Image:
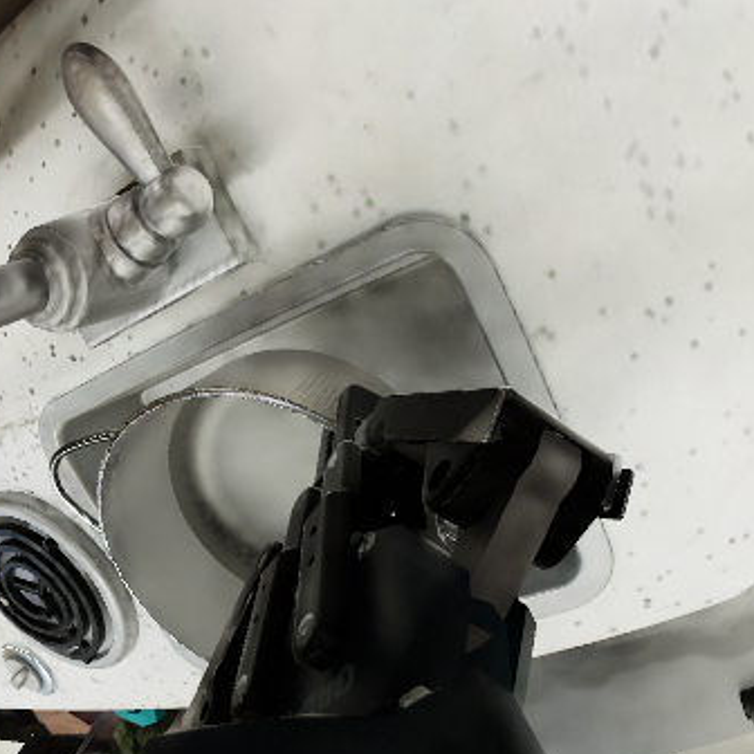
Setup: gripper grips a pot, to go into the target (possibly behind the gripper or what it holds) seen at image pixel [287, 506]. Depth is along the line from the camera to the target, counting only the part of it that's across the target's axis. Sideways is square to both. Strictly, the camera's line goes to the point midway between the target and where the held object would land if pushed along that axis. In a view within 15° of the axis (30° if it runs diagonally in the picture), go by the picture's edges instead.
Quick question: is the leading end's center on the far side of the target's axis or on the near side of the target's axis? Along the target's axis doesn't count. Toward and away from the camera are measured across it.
near side
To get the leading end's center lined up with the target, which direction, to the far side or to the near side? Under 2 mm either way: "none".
far side
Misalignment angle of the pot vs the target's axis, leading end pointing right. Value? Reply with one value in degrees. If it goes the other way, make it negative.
-0.3
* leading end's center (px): [311, 476]
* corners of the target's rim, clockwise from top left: [47, 428], [439, 238], [589, 579], [200, 660]
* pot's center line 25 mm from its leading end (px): [290, 508]
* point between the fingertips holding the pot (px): [367, 414]
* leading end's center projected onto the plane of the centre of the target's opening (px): [317, 466]
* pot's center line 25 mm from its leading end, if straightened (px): [290, 507]
